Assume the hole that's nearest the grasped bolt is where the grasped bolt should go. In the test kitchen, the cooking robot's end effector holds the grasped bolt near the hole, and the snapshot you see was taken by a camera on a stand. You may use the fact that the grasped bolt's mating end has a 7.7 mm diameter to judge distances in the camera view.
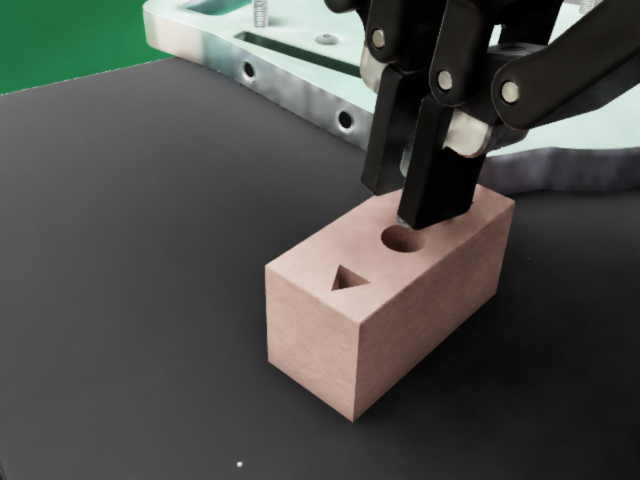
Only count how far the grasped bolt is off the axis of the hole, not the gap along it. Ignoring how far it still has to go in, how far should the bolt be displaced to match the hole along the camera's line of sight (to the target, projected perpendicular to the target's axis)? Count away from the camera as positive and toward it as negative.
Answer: -8.1 mm
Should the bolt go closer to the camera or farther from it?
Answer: Closer
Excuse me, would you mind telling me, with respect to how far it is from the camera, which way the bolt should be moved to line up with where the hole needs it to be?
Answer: Nearer the camera
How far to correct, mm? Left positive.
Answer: 0.7 mm
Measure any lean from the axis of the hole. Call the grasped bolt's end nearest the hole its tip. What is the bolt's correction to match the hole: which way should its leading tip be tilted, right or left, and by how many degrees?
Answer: Right, 7 degrees
